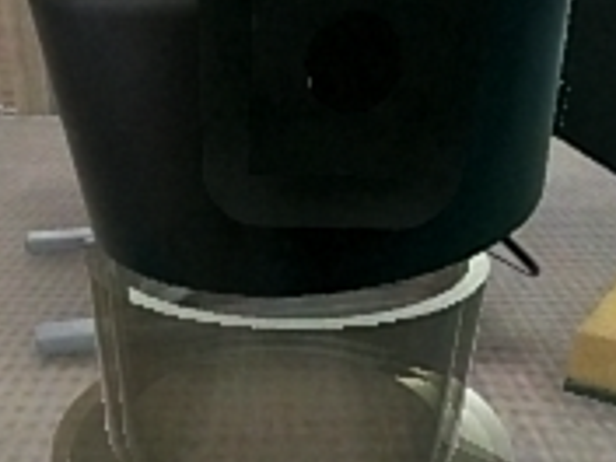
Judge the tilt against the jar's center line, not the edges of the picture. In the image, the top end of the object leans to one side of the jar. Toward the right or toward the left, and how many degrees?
Toward the left, 6°
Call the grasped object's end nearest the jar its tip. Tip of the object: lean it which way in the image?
Left
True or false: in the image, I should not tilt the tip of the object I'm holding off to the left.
False
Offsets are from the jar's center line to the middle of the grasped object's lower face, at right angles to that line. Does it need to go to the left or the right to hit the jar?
left
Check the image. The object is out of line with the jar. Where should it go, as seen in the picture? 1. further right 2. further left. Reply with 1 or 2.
2
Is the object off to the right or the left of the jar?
It's off to the right.
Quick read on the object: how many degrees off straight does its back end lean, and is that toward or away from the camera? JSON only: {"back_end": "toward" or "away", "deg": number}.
{"back_end": "toward", "deg": 9}
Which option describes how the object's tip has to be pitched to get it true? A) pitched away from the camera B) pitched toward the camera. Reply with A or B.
B
